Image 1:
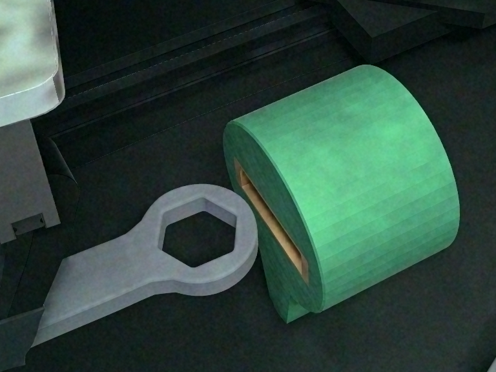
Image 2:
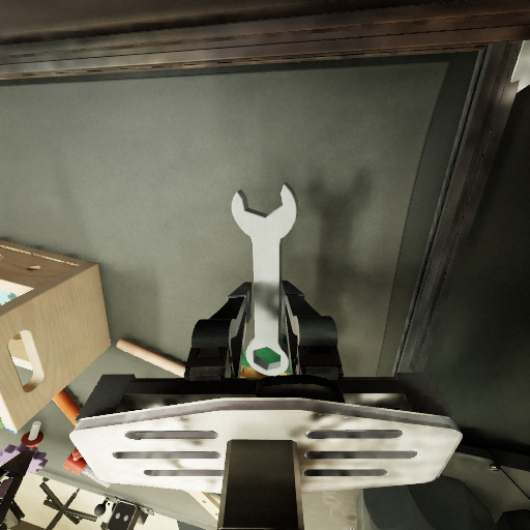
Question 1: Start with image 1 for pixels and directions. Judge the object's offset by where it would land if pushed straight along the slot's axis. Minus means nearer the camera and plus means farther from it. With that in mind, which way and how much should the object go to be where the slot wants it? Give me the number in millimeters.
-3.0 mm
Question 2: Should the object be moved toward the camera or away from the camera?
toward the camera
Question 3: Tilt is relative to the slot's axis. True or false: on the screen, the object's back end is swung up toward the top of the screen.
True
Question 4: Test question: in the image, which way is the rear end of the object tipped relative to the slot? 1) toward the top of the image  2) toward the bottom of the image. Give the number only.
1
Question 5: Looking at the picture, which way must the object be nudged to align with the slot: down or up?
Down
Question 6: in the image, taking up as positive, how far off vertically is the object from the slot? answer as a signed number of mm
+3.7 mm
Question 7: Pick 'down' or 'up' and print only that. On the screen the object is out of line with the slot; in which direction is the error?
up
